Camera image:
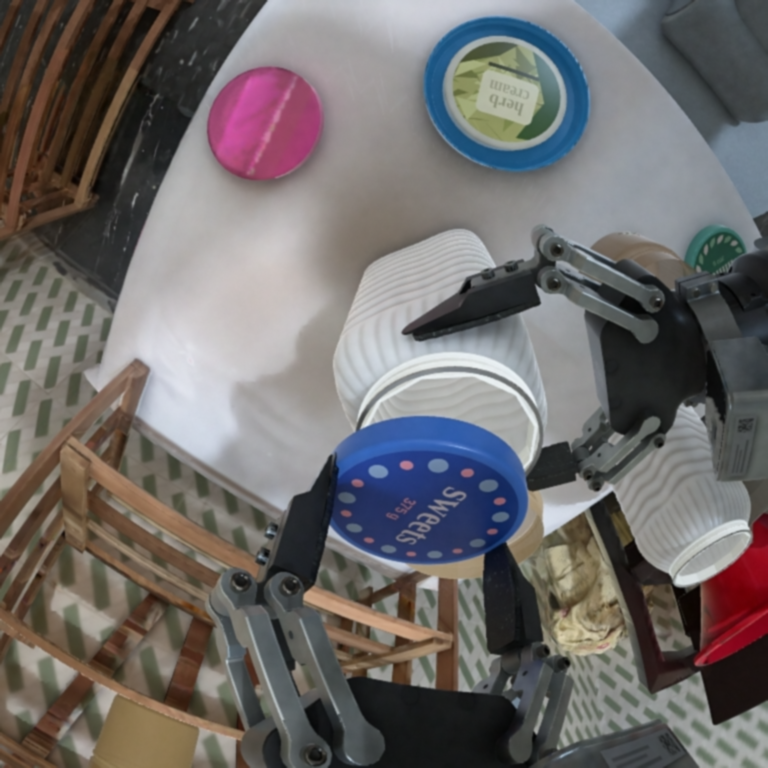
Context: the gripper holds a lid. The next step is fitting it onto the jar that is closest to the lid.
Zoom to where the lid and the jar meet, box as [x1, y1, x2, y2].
[230, 240, 650, 660]
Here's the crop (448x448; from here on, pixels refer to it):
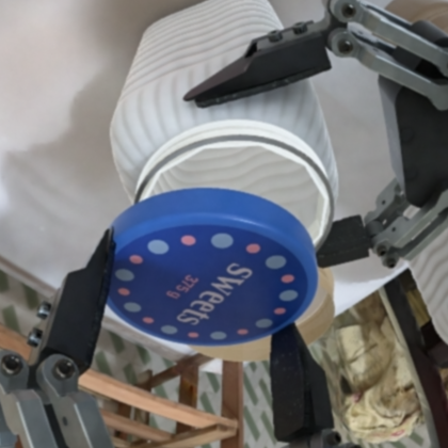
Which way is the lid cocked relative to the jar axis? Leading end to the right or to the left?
right
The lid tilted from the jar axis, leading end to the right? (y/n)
yes
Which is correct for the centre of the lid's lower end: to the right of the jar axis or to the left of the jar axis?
left
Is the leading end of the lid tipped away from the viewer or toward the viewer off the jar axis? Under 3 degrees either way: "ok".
ok
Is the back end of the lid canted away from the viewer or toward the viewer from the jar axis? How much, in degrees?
2 degrees away
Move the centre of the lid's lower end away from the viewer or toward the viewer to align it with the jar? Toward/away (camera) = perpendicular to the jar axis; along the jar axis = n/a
toward
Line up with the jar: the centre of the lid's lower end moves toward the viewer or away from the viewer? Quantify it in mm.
10.4 mm toward
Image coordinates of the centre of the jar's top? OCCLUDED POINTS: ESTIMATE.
[234, 224]
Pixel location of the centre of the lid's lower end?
[207, 270]
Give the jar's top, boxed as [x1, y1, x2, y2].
[131, 135, 334, 287]
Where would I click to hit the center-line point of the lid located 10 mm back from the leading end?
[206, 289]
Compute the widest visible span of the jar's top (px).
203
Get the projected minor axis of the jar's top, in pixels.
151
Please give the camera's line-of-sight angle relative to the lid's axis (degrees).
51
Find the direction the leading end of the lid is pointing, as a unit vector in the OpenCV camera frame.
[0.11, -0.58, 0.81]
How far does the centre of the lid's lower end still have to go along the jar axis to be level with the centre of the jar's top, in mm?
15.6 mm
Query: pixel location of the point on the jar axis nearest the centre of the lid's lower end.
[235, 251]
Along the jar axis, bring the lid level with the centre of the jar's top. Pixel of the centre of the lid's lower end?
[207, 243]
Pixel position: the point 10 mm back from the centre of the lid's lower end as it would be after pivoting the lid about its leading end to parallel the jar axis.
[206, 289]
